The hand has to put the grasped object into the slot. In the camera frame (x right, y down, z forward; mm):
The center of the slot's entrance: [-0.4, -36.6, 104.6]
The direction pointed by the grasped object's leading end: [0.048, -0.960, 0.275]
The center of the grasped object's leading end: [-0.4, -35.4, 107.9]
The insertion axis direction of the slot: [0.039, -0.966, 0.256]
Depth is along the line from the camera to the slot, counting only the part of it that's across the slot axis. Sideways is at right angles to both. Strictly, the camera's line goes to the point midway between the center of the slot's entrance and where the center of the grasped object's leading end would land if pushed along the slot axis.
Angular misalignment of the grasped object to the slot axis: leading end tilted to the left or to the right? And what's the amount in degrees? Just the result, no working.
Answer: 1° right

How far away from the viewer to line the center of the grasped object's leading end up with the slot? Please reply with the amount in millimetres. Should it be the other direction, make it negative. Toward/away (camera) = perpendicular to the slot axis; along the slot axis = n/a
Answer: -3.5

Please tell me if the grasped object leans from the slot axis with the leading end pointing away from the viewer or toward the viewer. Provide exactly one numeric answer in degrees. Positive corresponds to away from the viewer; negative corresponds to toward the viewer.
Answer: 1
